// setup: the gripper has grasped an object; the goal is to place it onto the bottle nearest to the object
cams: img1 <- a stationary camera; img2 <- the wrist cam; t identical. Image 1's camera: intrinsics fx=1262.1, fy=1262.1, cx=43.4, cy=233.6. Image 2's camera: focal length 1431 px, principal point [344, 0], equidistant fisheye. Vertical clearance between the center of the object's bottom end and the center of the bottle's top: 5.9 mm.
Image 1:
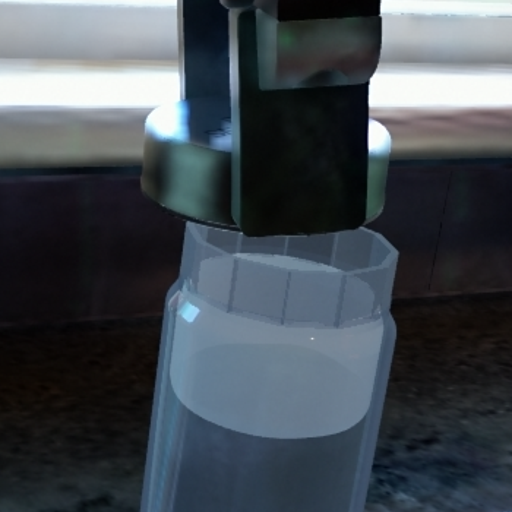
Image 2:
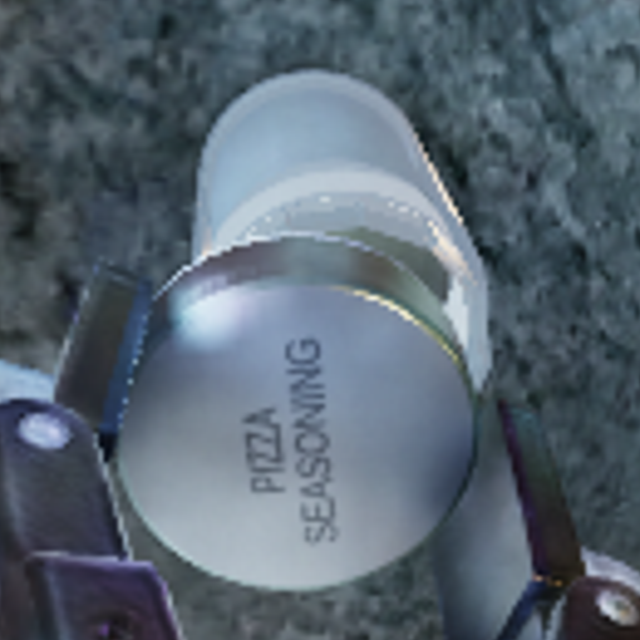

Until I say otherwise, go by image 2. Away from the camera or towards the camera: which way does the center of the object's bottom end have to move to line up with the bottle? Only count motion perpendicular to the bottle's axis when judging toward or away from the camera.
towards
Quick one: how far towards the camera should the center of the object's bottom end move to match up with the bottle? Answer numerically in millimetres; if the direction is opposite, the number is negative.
2
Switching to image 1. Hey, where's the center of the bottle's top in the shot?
[291, 237]
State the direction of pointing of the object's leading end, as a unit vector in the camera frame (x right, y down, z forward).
[-0.03, 0.94, 0.35]
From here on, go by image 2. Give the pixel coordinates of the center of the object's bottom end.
[293, 392]
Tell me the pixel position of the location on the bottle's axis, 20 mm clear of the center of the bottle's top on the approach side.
[361, 418]
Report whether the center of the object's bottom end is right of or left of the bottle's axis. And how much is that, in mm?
left, 8 mm
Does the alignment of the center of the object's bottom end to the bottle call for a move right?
yes
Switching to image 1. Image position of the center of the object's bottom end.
[260, 195]
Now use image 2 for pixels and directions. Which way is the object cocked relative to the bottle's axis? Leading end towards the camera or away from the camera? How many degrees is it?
towards, 4°
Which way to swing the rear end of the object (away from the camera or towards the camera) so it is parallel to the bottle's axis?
towards
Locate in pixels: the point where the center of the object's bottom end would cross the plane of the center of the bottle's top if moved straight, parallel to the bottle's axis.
[291, 374]
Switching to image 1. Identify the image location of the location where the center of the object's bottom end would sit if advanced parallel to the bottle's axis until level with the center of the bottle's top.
[256, 225]
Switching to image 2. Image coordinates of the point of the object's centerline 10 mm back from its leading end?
[297, 429]
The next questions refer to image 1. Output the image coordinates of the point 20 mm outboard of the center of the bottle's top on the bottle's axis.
[307, 132]
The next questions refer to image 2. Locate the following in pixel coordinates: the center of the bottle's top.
[348, 355]
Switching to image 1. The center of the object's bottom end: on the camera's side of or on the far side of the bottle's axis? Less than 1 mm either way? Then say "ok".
far side
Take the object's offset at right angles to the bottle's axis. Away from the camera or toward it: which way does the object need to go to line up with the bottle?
toward
